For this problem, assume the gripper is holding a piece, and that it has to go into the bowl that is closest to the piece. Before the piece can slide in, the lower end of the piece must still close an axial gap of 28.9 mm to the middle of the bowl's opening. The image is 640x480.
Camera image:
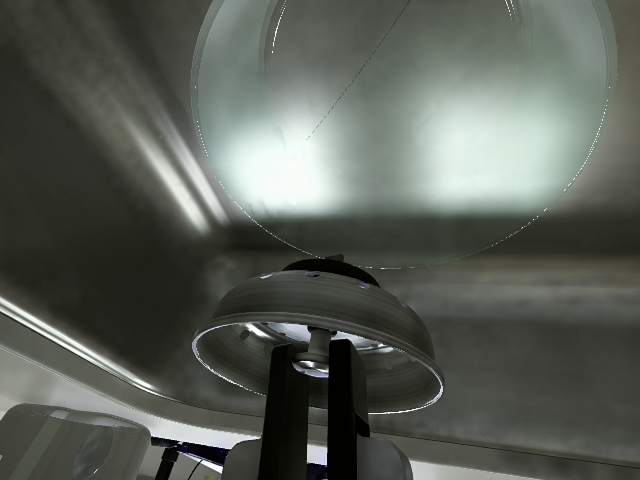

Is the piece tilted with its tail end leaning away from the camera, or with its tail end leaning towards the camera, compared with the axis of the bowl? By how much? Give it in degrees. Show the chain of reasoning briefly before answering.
Leading end at [334, 256]
30 mm back along its center line: [323, 323]
If it were straight, that would be at [323, 323]
The difference has a component of 0.4 px away from the camera
At about 1.25 px/mm, that's 0.4 / 1.25 = 0.3 mm
Its tail end leans asin(0.3 / 30) = 1° that way, so its leading end points towards the camera
=> 1 degree away
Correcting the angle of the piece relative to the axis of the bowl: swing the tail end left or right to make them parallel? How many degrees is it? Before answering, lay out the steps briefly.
Leading end at [334, 256]
30 mm back along its center line: [323, 323]
If it were straight, that would be at [323, 323]
The difference has a component of 0.1 px left
At about 2.78 px/mm, that's 0.1 / 2.78 = 0.0 mm
Its tail end leans asin(0.0 / 30) = 0° that way
=> 0 degrees
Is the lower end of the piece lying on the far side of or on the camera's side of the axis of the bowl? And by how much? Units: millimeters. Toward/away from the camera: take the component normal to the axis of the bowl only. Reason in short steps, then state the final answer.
Leading end at [334, 256], bowl at [377, 158]
Gap along the axis ≈ 28.9 mm
Pushed straight in, it lands at [342, 208]
Its miss has a component of 53.5 px away from the camera
Scale that way ≈ 1.78 px/mm
Offset = 53.5 / 1.78 = 30.1 mm
=> 30.1 mm to the far side
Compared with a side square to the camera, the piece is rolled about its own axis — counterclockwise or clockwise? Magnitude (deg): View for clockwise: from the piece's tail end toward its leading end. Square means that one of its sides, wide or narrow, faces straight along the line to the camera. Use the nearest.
31 degrees counterclockwise
